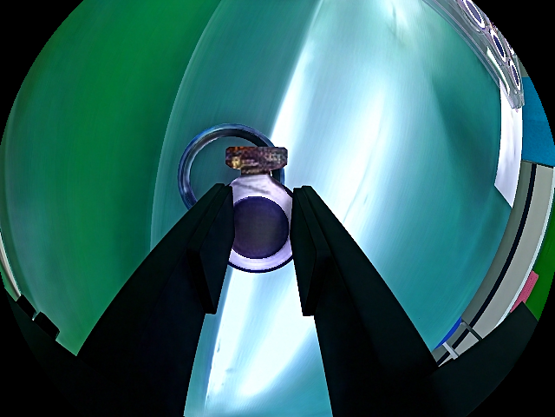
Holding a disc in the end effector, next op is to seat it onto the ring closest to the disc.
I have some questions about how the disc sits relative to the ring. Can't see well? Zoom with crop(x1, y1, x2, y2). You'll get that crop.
crop(120, 100, 380, 360)
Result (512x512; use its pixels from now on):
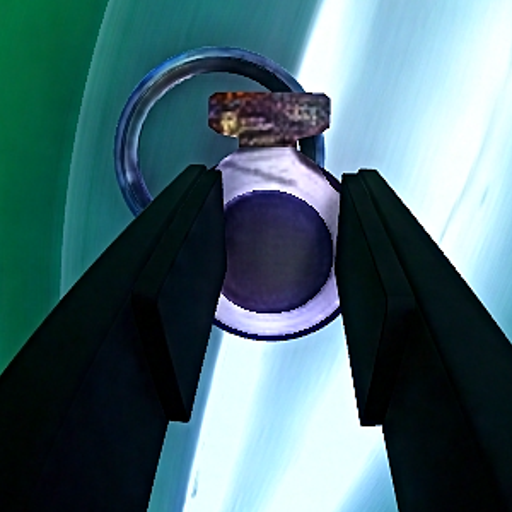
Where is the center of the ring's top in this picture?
(214, 157)
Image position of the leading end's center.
(268, 220)
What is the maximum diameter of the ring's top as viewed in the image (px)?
215 px
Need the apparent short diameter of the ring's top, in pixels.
210 px
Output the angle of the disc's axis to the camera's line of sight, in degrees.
15 degrees
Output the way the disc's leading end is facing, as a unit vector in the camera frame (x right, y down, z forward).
[-0.05, -0.24, 0.97]
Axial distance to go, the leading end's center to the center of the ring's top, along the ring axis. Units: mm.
Unclear when looking along the axis: probably 0 to 10 mm. A side view would settle it.
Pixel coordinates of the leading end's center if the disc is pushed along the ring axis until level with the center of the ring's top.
(267, 214)
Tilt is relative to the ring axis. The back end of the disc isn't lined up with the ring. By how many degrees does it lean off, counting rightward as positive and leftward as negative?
-4°
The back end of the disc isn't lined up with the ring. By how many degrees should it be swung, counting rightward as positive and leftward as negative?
+4°
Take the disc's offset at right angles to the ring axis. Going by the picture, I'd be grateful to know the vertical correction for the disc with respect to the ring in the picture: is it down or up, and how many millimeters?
Up, 13.3 mm
